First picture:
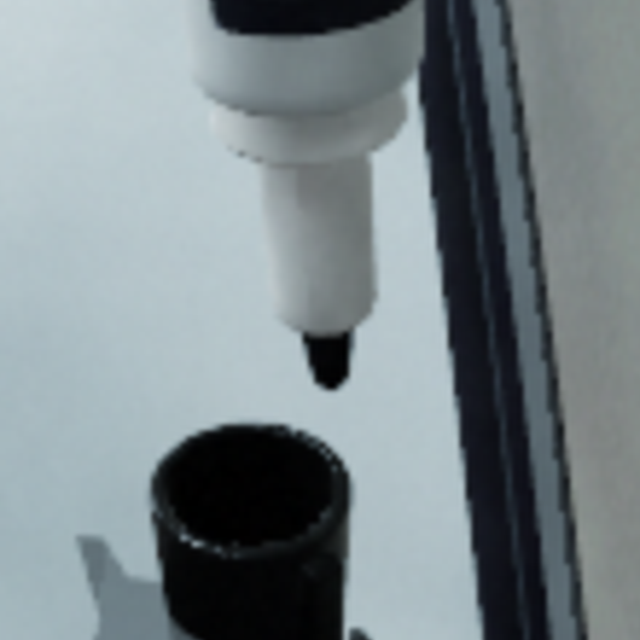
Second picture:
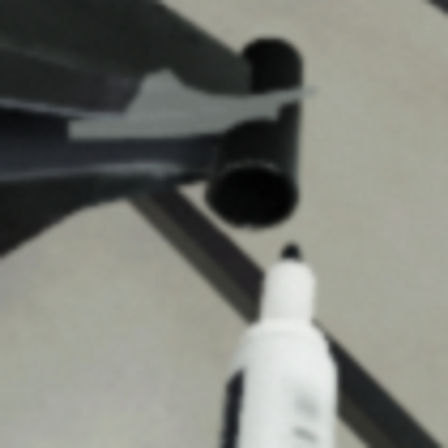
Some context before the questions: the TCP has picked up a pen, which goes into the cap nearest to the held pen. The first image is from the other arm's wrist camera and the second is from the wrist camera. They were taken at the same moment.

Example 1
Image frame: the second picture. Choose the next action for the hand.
Swing the pen's tail end 4° away from the camera, pivoting on its leading end. Shift the pen 0.68 cm left and 0.66 cm towards the camera. Then guide it straight in.
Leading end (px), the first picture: [331, 387]
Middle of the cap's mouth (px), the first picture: [250, 484]
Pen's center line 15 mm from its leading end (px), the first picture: [318, 216]
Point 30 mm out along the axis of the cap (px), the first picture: [239, 104]
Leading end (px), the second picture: [292, 245]
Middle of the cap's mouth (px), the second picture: [252, 197]
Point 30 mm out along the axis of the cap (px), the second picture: [234, 347]
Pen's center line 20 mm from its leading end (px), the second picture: [284, 335]
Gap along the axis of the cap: 0.28 cm
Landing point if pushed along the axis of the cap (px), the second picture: [292, 233]
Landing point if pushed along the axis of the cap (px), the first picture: [331, 416]
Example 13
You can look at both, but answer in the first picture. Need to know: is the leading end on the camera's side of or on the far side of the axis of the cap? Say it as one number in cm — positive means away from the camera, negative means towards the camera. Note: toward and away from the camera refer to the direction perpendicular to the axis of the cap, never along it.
0.75
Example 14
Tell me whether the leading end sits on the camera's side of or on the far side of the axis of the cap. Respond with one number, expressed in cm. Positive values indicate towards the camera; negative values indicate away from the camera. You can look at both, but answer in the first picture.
-0.75
